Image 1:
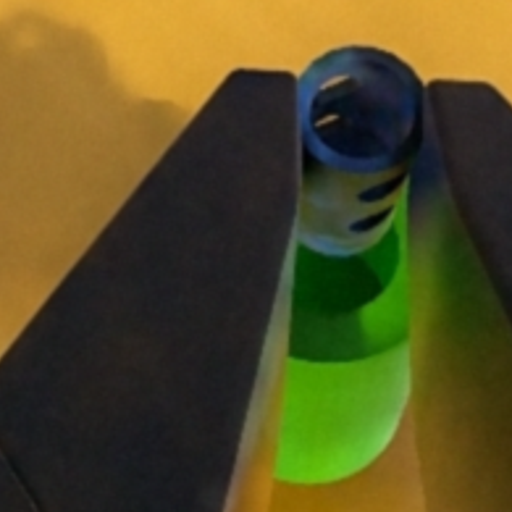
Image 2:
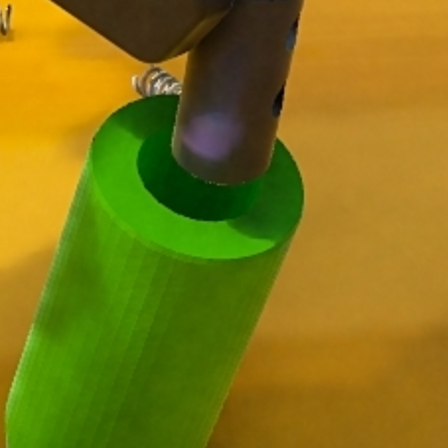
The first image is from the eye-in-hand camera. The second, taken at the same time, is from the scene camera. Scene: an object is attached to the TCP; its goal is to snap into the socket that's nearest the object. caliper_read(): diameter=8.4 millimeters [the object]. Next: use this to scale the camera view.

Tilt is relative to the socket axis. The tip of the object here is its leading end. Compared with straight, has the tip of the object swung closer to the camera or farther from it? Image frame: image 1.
farther
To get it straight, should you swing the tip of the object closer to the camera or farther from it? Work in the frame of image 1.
closer
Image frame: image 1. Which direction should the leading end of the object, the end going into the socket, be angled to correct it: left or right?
right
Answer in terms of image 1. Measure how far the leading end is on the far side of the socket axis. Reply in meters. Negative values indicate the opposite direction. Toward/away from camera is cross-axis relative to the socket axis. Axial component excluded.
0.0018
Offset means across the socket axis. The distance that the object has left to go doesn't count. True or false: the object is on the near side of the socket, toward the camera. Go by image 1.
False
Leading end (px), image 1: [337, 202]
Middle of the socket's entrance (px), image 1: [327, 246]
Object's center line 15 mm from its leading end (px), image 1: [356, 126]
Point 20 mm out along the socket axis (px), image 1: [347, 106]
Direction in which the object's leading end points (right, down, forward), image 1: [-0.09, 0.36, 0.93]
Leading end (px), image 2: [220, 155]
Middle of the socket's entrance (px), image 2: [199, 171]
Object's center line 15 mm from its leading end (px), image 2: [250, 3]
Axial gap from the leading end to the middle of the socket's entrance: 0.0038 m
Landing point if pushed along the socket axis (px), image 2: [208, 187]
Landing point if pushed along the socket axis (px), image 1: [334, 225]
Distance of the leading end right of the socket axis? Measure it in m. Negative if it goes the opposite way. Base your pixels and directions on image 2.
0.0012
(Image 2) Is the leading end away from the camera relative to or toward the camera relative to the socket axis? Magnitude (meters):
Toward, 0.0014 m
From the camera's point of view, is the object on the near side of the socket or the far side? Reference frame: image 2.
The near side.
